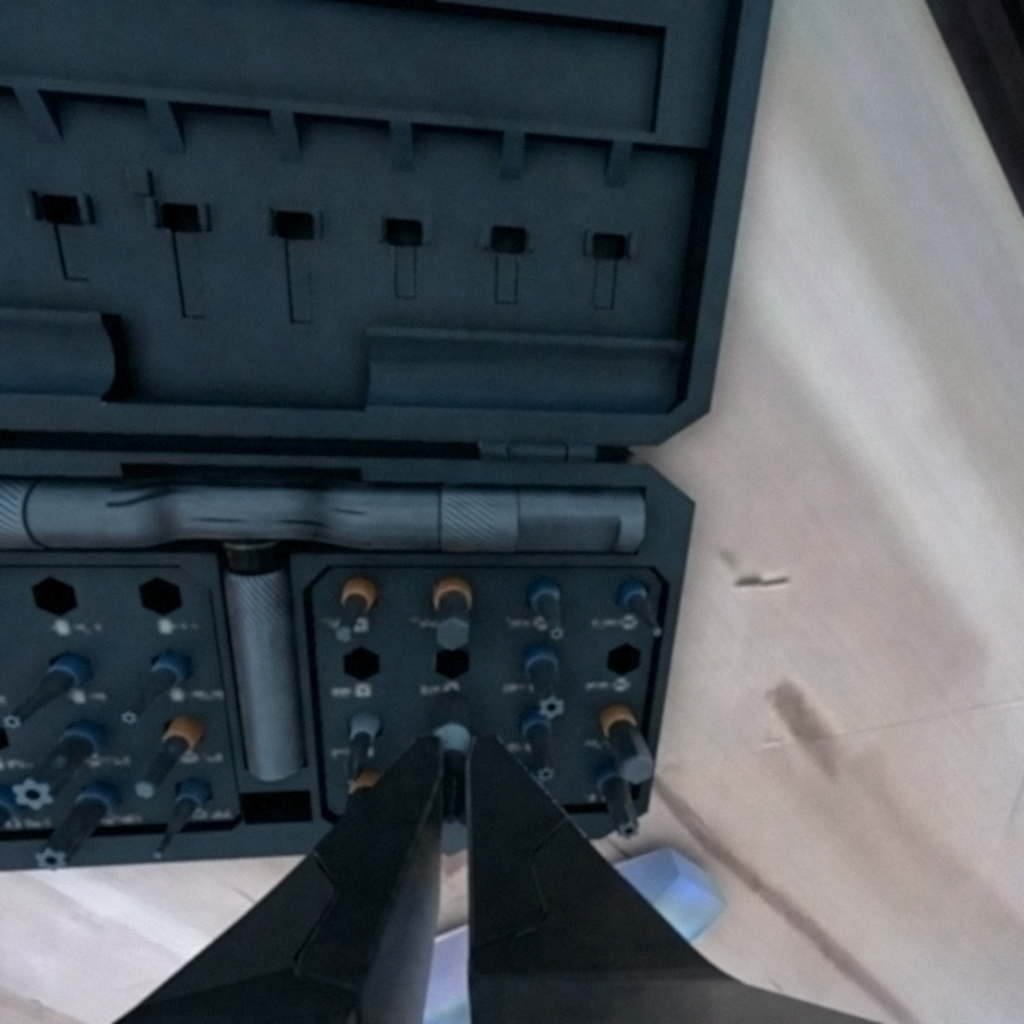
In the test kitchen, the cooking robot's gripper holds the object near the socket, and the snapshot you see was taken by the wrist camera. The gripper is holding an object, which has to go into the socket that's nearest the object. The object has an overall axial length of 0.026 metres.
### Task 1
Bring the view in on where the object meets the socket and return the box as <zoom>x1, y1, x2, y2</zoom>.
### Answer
<zoom>290, 590, 570, 870</zoom>
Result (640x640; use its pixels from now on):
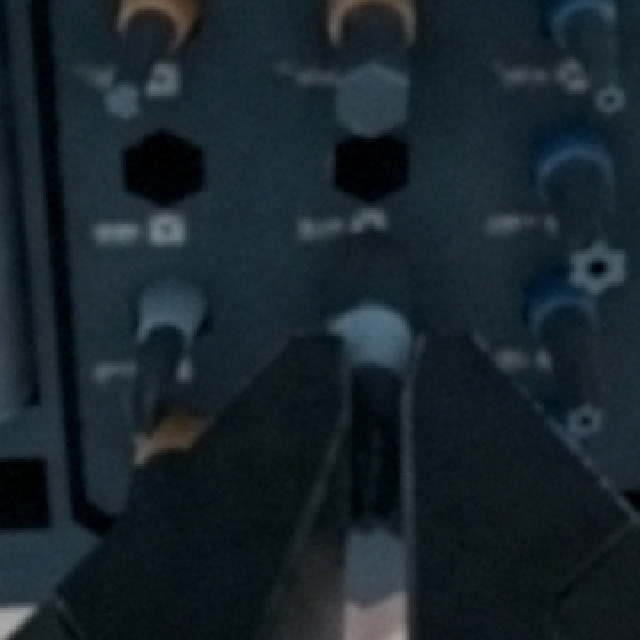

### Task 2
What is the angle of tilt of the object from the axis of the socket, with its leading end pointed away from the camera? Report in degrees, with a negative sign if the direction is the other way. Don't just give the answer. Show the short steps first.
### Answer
Leading end at (370, 256)
20 mm back along its center line: (368, 451)
If it were straight, that would be at (367, 447)
The difference has a component of 4.1 px farther from the camera
At about 11.88 px/mm, that's 4.1 / 11.88 = 0.3 mm
Its rear end leans asin(0.3 / 20) = 1° that way, so its leading end points closer to the camera
Final answer: -1

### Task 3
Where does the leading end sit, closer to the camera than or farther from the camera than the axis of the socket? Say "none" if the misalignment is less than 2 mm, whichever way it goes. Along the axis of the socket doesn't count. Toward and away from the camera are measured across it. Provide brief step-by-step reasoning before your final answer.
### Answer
Leading end at (370, 256), socket at (371, 165)
Gap along the axis ≈ 8.6 mm
Pushed straight in, it lands at (371, 194)
Its miss has a component of 28.9 px farther from the camera
Scale that way ≈ 9.7 px/mm
Offset = 28.9 / 9.7 = 3.0 mm
Final answer: farther

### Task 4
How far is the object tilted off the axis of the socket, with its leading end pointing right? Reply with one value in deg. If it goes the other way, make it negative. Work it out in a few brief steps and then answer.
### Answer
Leading end at (370, 256)
20 mm back along its center line: (368, 451)
If it were straight, that would be at (367, 447)
The difference has a component of 1.2 px right
At about 15.0 px/mm, that's 1.2 / 15.0 = 0.1 mm
Its rear end leans asin(0.1 / 20) = 0° that way
Final answer: 0
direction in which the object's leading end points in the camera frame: [-0.10, -0.32, 0.94]
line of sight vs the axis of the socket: 33°
